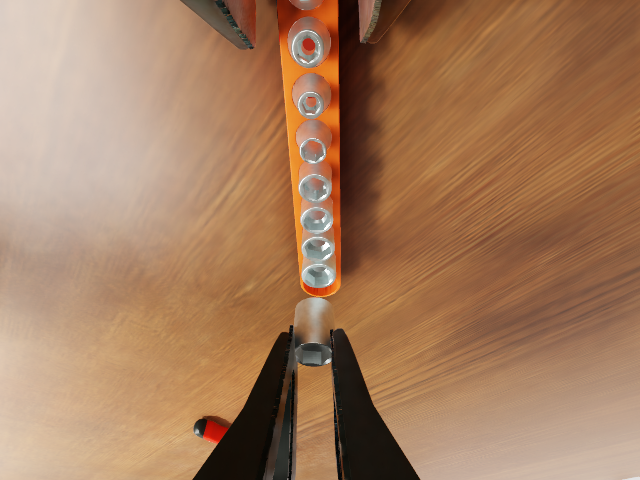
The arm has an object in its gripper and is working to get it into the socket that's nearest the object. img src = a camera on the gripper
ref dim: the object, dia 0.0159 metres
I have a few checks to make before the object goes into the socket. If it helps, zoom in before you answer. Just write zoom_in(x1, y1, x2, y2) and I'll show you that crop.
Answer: zoom_in(230, 220, 380, 370)
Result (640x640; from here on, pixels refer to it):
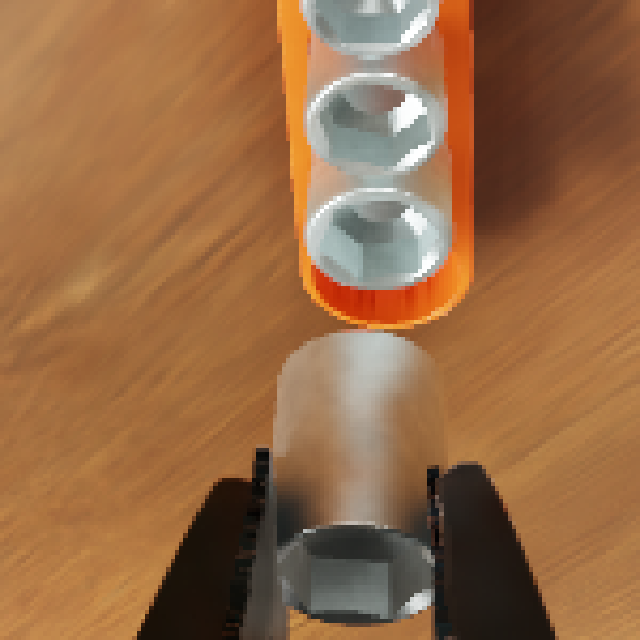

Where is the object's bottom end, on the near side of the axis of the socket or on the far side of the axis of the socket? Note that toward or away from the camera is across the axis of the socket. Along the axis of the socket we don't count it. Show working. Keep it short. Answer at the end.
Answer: Leading end at (361, 382), socket at (387, 276)
Gap along the axis ≈ 18.0 mm
Pushed straight in, it lands at (365, 245)
Its miss has a component of 30.1 px to the near side
Scale that way ≈ 6.42 px/mm
Offset = 30.1 / 6.42 = 4.7 mm
Final answer: Near side

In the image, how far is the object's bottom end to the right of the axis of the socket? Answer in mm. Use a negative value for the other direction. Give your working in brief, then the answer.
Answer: Leading end at (361, 382), socket at (387, 276)
Gap along the axis ≈ 18.0 mm
Pushed straight in, it lands at (365, 245)
Its miss has a component of 22.3 px left
Scale that way ≈ 9.32 px/mm
Offset = 22.3 / 9.32 = 2.4 mm
Final answer: -2.4

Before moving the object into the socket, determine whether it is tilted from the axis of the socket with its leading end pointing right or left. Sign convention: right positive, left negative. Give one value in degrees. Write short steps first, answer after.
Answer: Leading end at (361, 382)
20 mm back along its center line: (355, 573)
If it were straight, that would be at (356, 577)
The difference has a component of 1.2 px left
At about 12.03 px/mm, that's 1.2 / 12.03 = 0.1 mm
Its tail end leans asin(0.1 / 20) = 0° that way
Final answer: 0
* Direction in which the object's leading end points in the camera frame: [0.01, -0.61, 0.79]
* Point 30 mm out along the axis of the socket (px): (384, 523)
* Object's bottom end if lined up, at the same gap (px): (386, 413)
